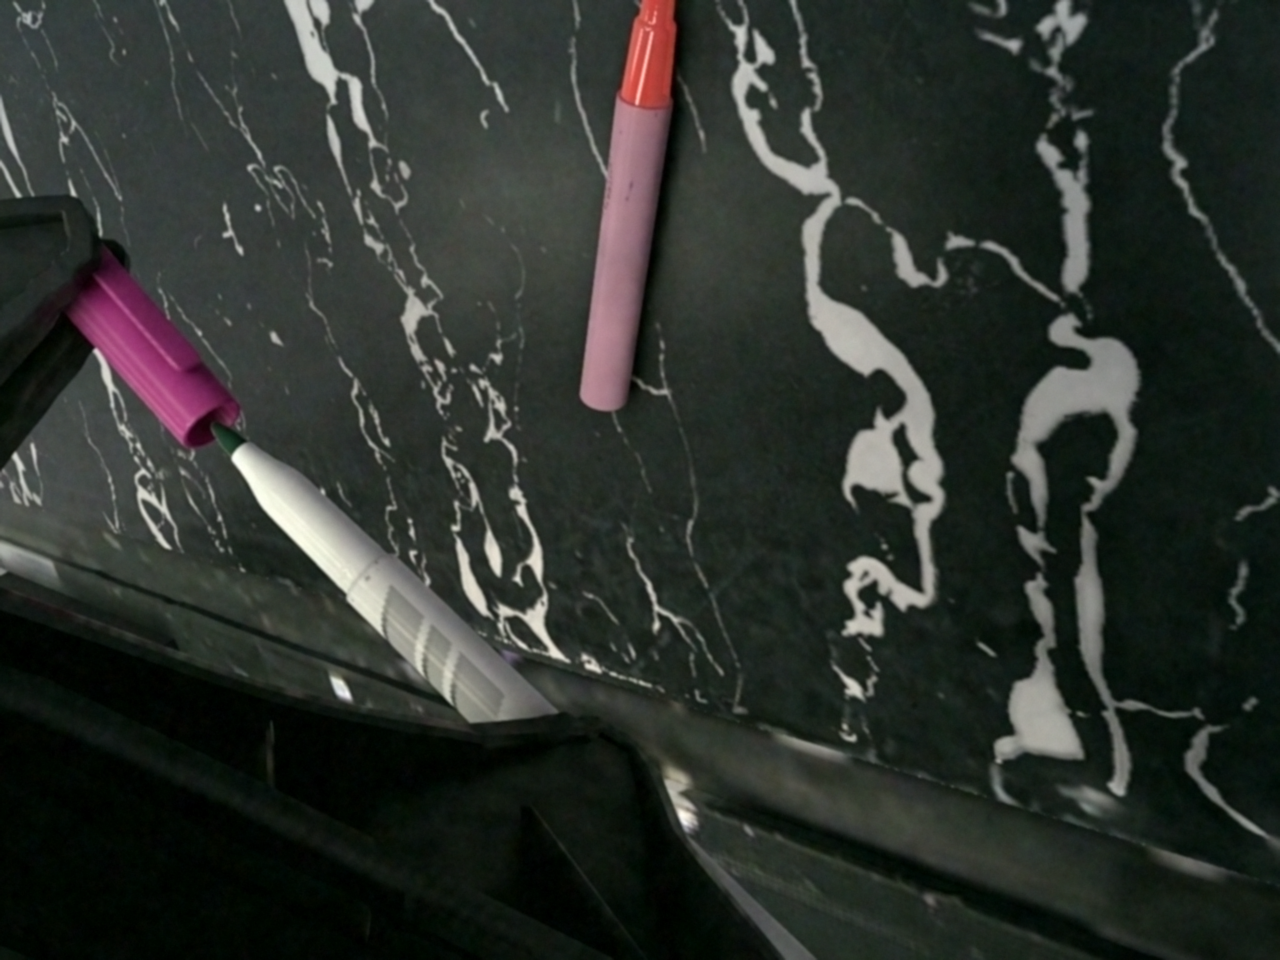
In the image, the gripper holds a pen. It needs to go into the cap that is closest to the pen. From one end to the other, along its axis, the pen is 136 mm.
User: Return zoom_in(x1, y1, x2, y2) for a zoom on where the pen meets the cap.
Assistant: zoom_in(150, 360, 350, 560)
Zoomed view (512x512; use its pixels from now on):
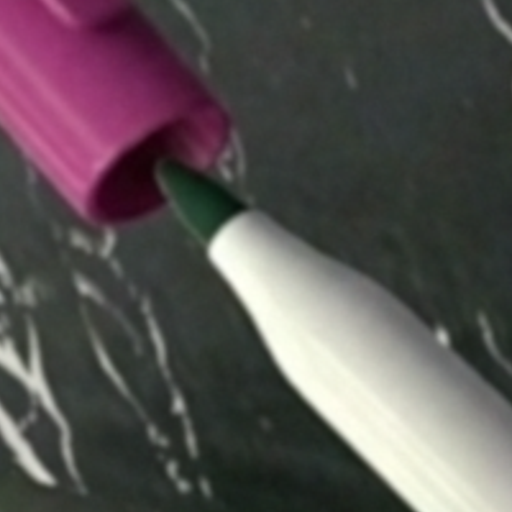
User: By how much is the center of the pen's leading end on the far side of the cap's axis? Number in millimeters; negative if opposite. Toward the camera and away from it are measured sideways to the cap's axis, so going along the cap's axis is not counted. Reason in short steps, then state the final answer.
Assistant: Leading end at (161, 161), cap at (159, 167)
Gap along the axis ≈ 0.2 mm
Pushed straight in, it lands at (158, 159)
Its miss has a component of 7.1 px nearer to the camera
Scale that way ≈ 7.14 px/mm
Offset = 7.1 / 7.14 = 1.0 mm
=> -1.0
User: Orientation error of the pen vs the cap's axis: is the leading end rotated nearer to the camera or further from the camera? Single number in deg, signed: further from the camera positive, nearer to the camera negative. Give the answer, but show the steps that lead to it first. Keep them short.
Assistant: Leading end at (161, 161)
20 mm back along its center line: (381, 376)
If it were straight, that would be at (364, 391)
The difference has a component of 0.1 px further from the camera
At about 5.78 px/mm, that's 0.1 / 5.78 = 0.0 mm
Its back end leans asin(0.0 / 20) = 0° that way
=> 0
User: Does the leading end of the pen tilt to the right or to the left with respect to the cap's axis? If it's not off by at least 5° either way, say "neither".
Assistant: neither
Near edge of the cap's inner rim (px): (137, 142)
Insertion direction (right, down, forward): [-0.68, -0.71, 0.19]
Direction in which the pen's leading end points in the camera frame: [-0.73, -0.66, 0.17]
